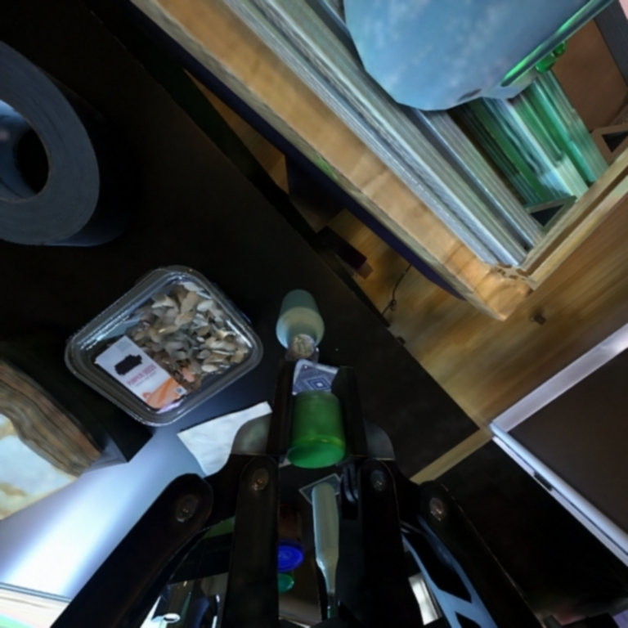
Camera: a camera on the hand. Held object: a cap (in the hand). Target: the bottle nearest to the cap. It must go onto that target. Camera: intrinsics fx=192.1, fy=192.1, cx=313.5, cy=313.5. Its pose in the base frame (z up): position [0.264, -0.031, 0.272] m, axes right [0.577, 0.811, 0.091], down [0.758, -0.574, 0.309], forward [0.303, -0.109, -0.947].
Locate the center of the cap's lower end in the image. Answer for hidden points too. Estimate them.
(313, 406)

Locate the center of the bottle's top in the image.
(303, 369)

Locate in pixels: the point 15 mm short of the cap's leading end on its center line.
(314, 440)

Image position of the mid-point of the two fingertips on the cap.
(314, 372)

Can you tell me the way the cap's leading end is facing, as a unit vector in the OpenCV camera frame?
[-0.04, -0.54, 0.84]

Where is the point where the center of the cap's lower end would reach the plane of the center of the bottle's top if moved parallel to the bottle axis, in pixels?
(308, 363)

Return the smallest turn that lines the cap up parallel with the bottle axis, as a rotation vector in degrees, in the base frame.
[-11, -10, 0]

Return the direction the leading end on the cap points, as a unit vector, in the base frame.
[-0.18, 0.18, -0.97]

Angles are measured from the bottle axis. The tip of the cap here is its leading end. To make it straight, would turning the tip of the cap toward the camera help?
No

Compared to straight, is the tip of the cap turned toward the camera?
Yes

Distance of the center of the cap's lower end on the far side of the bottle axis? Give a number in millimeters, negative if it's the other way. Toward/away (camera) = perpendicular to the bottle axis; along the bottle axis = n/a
-4

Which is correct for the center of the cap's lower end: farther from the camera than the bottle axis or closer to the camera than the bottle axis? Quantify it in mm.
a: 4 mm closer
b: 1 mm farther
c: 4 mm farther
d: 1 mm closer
a

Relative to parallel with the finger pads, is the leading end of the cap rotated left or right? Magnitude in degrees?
0 deg

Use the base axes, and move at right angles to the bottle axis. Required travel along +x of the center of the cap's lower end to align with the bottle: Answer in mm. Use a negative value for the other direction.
1

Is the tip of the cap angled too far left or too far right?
Too far right
